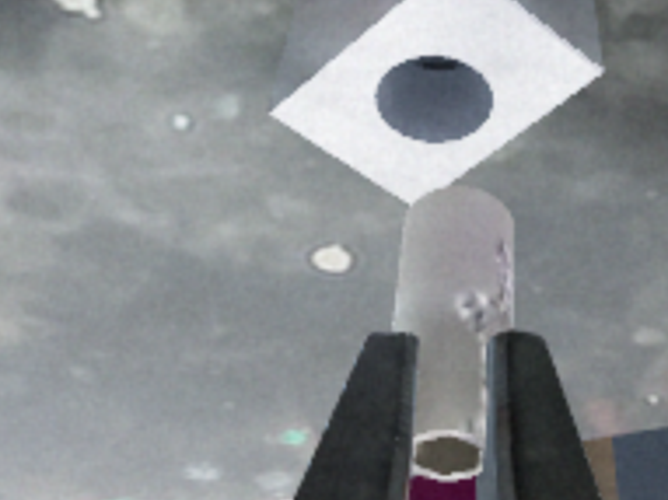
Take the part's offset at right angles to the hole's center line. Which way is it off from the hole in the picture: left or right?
Right
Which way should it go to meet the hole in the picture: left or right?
Left
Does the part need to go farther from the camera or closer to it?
Closer to the camera, by 2.0 mm.
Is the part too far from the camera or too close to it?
Too far from the camera, by 2.0 mm.
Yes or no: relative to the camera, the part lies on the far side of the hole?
Yes
